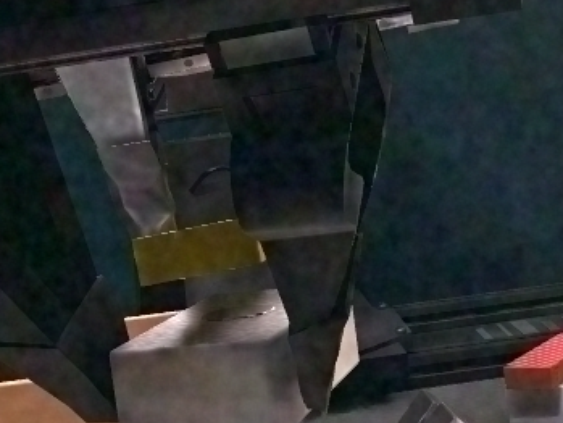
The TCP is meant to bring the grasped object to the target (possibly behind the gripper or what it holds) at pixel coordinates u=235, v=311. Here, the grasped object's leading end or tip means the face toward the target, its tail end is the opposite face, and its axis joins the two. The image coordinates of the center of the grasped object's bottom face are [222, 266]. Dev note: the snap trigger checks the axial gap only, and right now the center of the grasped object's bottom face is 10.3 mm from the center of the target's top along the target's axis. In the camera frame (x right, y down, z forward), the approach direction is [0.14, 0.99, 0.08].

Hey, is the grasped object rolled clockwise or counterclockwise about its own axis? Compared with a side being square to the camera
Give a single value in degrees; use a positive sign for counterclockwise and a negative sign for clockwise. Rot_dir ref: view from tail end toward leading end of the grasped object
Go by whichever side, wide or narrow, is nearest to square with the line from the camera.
-7
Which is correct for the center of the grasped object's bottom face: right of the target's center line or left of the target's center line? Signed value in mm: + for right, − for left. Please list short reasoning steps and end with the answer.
Leading end at [222, 266], target at [235, 311]
Gap along the axis ≈ 10.3 mm
Pushed straight on, it lands at [229, 310]
Its miss has a component of 5.8 px left
Scale that way ≈ 4.34 px/mm
Offset = 5.8 / 4.34 = 1.3 mm
Final answer: -1.3
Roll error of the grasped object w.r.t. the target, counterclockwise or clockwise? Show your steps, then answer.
Across its leading end, its midline runs from [170, 276] to [275, 256]
Matched to the target, that would run from [173, 275] to [273, 257]
So it's rolled about 13° counterclockwise
Final answer: Counterclockwise
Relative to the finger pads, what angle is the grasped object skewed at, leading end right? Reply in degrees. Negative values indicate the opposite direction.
0
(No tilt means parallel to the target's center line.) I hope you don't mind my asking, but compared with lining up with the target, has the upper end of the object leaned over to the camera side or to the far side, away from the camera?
Far side
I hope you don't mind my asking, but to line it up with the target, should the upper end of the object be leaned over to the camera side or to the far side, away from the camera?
Camera side
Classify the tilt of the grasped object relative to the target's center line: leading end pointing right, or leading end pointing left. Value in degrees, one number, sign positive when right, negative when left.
3
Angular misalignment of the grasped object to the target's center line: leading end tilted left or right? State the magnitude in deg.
3° right
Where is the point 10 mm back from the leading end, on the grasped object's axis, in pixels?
[214, 224]
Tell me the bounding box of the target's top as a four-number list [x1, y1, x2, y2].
[95, 278, 349, 352]
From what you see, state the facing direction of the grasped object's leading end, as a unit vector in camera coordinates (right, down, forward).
[0.19, 0.98, 0.00]
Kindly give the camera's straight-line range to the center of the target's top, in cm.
27.2 cm
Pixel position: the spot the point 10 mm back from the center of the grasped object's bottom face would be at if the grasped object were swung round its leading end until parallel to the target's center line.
[216, 223]
